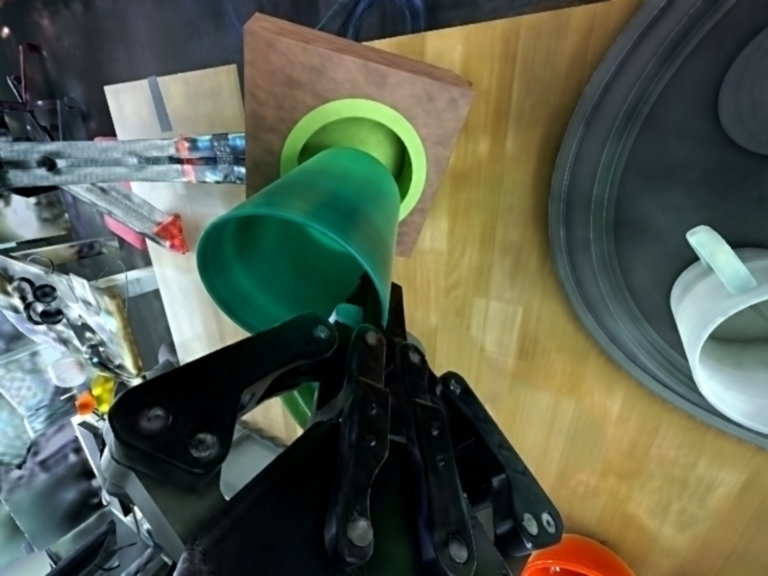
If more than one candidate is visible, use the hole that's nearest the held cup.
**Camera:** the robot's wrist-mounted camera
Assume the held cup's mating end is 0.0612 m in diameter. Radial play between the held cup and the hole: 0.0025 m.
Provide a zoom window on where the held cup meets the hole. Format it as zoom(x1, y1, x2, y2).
zoom(180, 40, 500, 360)
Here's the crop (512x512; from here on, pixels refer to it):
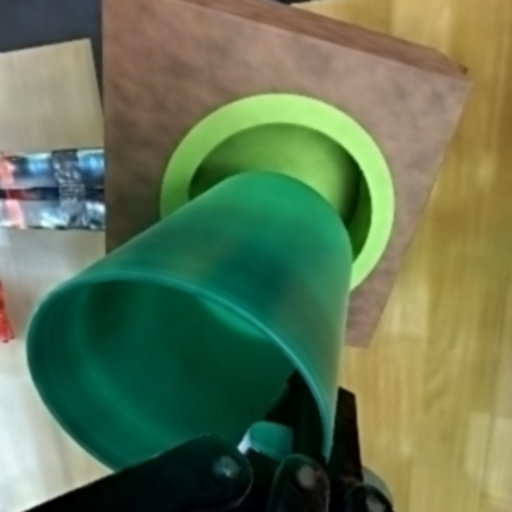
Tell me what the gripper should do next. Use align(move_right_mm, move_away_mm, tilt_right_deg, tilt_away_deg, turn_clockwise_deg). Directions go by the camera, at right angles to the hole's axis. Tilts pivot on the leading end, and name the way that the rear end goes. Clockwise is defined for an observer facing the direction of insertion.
align(3.9, -4.7, 20, 4, 0)
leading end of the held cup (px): [274, 250]
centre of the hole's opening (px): [280, 221]
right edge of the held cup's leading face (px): [352, 251]
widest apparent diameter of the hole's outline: 187 px
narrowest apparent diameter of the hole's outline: 176 px
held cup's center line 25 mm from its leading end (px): [252, 288]
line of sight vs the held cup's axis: 32.7°
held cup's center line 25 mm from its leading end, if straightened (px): [280, 291]
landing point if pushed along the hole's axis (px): [272, 235]
